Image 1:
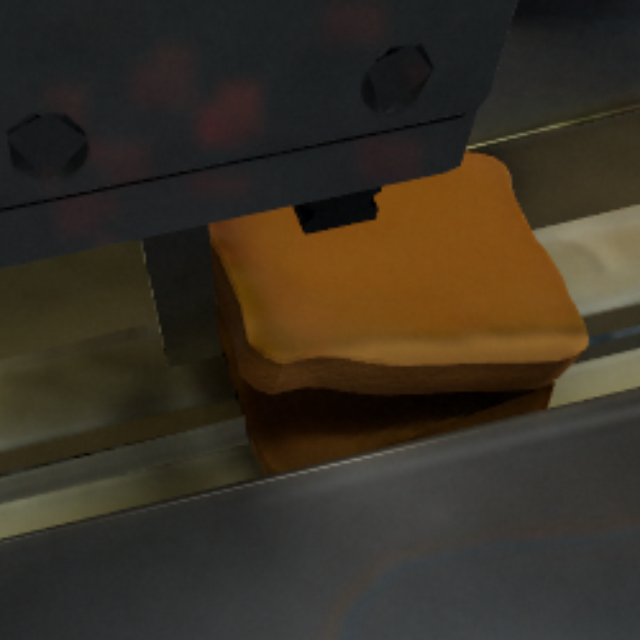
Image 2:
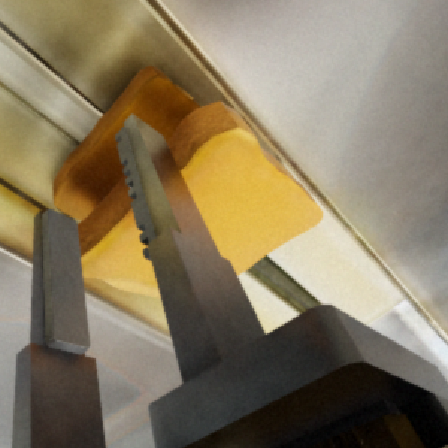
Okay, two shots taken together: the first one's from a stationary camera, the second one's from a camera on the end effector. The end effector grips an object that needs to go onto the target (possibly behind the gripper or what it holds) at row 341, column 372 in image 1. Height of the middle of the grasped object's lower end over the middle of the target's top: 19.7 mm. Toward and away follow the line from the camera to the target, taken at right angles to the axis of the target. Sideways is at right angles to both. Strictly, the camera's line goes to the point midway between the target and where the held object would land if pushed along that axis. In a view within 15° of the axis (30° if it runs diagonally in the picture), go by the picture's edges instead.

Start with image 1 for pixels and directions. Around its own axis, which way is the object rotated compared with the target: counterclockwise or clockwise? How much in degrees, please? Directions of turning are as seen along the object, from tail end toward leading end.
Clockwise, 5 deg
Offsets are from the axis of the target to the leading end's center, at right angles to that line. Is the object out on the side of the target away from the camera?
Yes
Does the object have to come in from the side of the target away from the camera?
Yes
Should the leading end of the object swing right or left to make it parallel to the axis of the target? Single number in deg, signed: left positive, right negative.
-19
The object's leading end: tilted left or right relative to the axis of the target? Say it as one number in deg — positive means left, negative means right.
19
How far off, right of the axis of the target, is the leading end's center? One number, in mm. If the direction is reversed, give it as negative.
-0.2
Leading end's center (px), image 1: (371, 280)
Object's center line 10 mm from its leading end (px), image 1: (384, 252)
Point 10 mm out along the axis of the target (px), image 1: (372, 316)
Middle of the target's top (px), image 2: (172, 191)
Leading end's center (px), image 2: (193, 214)
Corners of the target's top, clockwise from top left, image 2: (155, 67), (287, 180), (183, 277), (43, 203)
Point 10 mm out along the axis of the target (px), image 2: (178, 204)
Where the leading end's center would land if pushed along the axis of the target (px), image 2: (179, 187)
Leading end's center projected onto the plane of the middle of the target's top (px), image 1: (371, 332)
